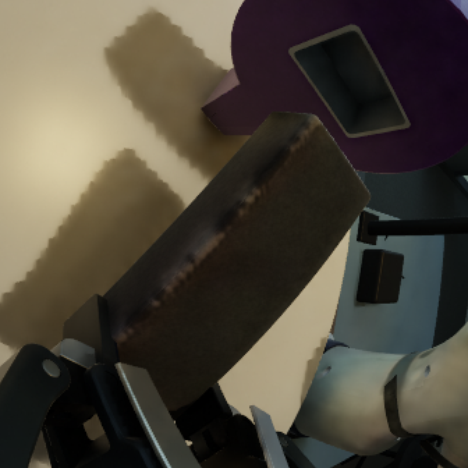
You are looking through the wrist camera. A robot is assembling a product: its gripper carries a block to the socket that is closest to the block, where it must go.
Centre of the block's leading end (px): (325, 152)
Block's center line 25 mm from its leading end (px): (288, 199)
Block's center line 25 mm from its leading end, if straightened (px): (303, 202)
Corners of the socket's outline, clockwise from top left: (291, 52), (355, 29), (409, 123), (348, 134)
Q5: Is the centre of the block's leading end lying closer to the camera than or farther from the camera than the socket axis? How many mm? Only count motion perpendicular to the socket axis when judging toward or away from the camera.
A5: 3 mm farther
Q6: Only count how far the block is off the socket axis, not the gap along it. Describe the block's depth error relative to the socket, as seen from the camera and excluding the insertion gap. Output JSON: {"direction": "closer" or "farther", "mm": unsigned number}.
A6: {"direction": "farther", "mm": 3}
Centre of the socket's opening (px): (352, 88)
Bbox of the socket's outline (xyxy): [291, 29, 409, 134]
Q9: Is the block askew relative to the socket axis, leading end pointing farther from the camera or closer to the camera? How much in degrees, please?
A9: 14 degrees closer
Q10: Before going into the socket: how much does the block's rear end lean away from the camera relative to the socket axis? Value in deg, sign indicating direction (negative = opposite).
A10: +14
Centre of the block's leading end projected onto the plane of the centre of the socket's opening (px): (349, 92)
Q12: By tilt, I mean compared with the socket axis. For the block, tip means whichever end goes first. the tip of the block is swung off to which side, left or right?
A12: right
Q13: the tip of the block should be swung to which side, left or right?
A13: left
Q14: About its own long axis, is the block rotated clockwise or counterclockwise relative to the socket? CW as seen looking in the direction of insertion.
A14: Counterclockwise
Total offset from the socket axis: 3 mm
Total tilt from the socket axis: 20 degrees
